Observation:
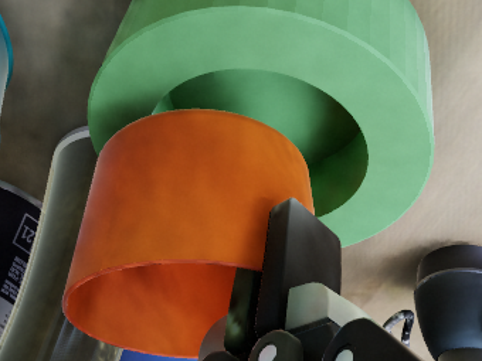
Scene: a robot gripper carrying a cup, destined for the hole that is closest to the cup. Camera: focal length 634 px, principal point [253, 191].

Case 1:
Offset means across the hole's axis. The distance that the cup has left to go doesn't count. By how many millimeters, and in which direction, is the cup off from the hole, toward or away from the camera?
4.3 mm away from the camera
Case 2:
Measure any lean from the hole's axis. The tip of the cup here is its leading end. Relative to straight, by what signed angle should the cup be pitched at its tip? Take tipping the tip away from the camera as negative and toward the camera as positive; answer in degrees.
-7°
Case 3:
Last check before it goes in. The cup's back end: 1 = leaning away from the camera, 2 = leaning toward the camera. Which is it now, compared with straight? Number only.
1
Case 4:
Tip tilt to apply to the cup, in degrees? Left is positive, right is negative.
-9°
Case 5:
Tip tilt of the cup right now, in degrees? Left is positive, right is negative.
+9°
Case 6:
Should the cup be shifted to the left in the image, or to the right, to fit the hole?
It should be shifted to the right.
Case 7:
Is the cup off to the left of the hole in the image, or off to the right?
It's off to the left.
